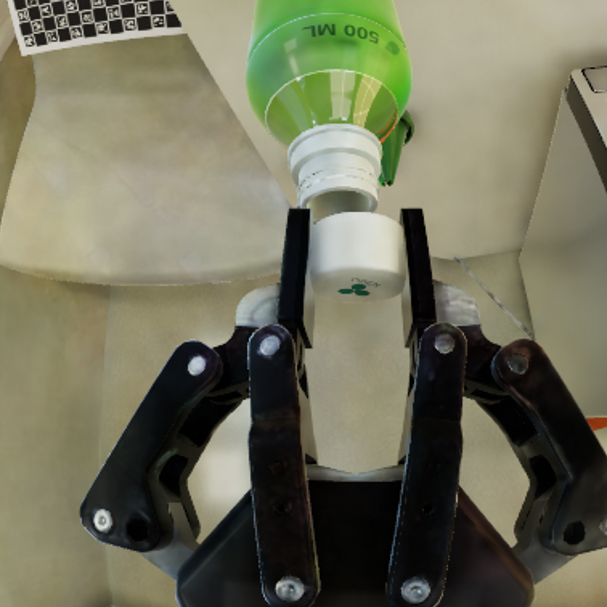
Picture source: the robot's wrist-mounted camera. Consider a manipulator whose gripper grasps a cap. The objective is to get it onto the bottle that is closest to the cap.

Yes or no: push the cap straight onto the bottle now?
No. Tilt the cap's rear end 5° right and 3° to the far side, pivoting on its leading end. Shift the cap 5.0 mm left. Then push it straight on.
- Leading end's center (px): (357, 235)
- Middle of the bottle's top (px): (339, 207)
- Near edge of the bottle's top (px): (336, 186)
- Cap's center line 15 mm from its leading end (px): (357, 280)
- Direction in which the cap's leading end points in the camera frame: [0.02, -0.88, 0.47]
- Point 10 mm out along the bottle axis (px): (341, 236)
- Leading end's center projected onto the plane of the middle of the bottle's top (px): (354, 207)
